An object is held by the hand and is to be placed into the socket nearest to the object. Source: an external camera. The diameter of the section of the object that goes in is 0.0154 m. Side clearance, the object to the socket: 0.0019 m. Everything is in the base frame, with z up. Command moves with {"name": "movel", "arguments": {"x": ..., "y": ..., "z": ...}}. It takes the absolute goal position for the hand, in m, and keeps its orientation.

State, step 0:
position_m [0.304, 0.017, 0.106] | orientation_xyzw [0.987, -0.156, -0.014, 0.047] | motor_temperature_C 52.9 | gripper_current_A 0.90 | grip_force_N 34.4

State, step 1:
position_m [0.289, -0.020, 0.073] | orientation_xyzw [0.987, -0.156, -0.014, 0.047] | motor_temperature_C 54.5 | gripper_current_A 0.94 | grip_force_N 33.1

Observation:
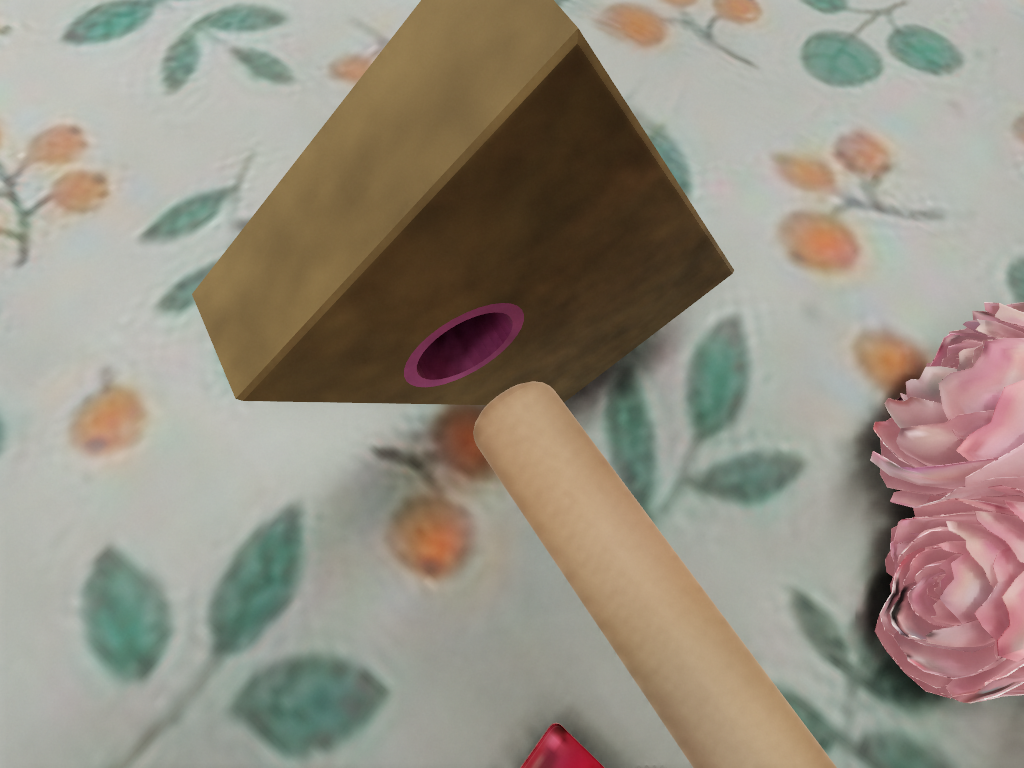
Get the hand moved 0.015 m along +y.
{"name": "movel", "arguments": {"x": 0.289, "y": -0.005, "z": 0.073}}

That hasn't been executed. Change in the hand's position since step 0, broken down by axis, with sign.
[-0.015, -0.037, -0.033]

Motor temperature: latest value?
54.5 C
